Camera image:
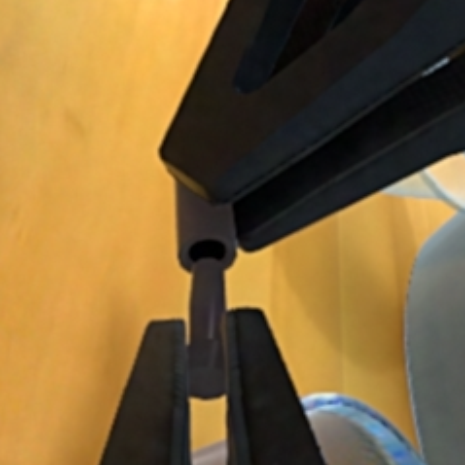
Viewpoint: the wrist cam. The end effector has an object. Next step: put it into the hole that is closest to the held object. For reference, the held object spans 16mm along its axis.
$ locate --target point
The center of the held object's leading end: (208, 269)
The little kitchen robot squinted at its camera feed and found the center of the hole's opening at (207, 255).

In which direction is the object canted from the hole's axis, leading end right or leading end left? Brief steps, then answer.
Leading end at (208, 269)
10 mm back along its center line: (207, 337)
If it were straight, that would be at (212, 335)
The difference has a component of 5.4 px left
At about 7.87 px/mm, that's 5.4 / 7.87 = 0.7 mm
Its back end leans asin(0.7 / 10) = 4° that way, so its leading end points right
=> right
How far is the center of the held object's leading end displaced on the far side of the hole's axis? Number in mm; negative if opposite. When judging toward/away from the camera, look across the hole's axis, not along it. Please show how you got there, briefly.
Leading end at (208, 269), hole at (207, 255)
Gap along the axis ≈ 1.1 mm
Pushed straight in, it lands at (208, 263)
Its miss has a component of 7.9 px farther from the camera
Scale that way ≈ 5.14 px/mm
Offset = 7.9 / 5.14 = 1.5 mm
=> 1.5
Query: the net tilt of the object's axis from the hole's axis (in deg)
4
